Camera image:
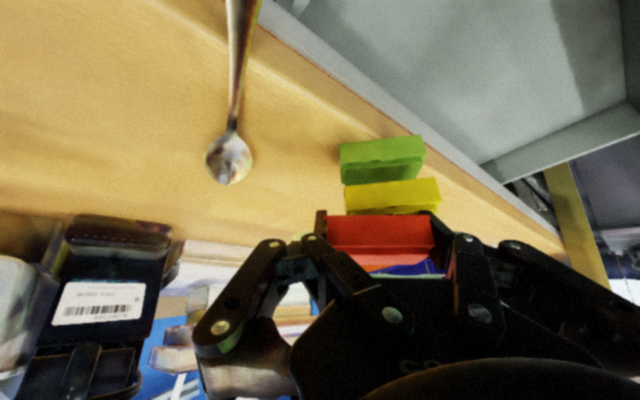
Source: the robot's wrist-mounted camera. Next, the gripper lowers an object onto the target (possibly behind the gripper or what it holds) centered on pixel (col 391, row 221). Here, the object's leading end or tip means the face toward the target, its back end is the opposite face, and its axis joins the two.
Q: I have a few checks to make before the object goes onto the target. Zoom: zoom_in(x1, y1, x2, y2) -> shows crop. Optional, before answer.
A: zoom_in(190, 130, 460, 400)
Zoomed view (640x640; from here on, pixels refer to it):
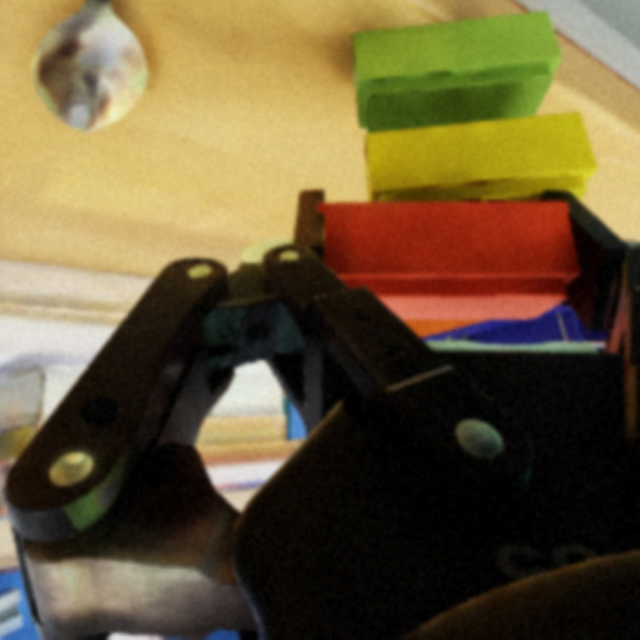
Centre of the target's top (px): x=477, y=215
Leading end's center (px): x=430, y=223
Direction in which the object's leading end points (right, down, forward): [0.00, -0.89, 0.45]
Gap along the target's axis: 5.9 mm
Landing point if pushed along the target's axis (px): x=427, y=204

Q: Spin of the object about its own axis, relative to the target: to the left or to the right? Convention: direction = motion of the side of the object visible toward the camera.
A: Right

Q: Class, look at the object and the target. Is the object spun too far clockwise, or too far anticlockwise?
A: clockwise

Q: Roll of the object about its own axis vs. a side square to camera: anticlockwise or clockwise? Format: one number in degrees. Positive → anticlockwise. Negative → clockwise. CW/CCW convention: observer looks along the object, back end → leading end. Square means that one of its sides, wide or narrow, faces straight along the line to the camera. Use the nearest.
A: -12

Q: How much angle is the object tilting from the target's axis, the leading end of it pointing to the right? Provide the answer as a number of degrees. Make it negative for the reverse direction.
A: 3

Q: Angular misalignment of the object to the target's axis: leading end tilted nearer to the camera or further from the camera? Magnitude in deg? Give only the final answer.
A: Further, 1°

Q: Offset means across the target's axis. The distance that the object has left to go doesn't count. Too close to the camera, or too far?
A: Too close.

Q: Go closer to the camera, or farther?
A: Farther.
